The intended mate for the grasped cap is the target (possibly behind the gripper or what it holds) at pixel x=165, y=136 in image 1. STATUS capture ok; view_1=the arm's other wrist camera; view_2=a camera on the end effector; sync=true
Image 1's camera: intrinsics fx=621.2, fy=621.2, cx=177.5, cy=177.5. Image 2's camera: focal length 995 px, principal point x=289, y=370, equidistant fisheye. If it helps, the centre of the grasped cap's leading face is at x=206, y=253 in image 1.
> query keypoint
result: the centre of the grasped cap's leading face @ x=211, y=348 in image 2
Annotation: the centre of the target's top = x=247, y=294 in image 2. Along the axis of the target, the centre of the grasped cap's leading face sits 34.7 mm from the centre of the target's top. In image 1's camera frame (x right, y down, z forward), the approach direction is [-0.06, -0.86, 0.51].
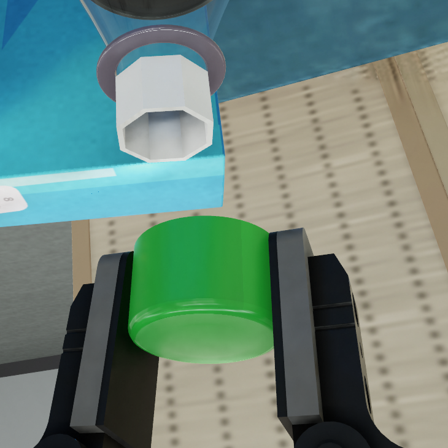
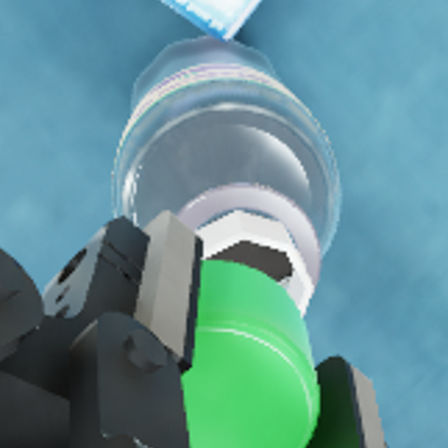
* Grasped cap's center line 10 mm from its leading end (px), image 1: x=206, y=297

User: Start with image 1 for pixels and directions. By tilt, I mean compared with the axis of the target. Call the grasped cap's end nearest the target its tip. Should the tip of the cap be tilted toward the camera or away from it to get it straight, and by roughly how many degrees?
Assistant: Toward the camera, 4°

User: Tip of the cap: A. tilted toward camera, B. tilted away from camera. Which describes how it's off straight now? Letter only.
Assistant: B

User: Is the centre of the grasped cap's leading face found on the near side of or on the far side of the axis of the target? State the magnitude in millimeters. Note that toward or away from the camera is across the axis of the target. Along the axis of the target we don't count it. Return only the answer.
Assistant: 6 mm to the near side

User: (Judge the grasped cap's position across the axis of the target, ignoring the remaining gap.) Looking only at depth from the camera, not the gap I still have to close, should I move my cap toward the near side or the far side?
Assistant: Toward the far side.
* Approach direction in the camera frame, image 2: [-0.11, -0.41, 0.91]
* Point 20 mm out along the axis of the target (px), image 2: x=256, y=332
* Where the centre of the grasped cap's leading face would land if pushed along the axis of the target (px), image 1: x=193, y=120
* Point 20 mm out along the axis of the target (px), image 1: x=170, y=207
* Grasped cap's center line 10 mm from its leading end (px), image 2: x=212, y=381
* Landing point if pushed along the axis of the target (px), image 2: x=204, y=278

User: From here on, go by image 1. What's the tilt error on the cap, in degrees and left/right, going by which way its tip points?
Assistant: 5° right

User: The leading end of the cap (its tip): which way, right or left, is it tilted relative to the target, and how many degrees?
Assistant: Right, 5°
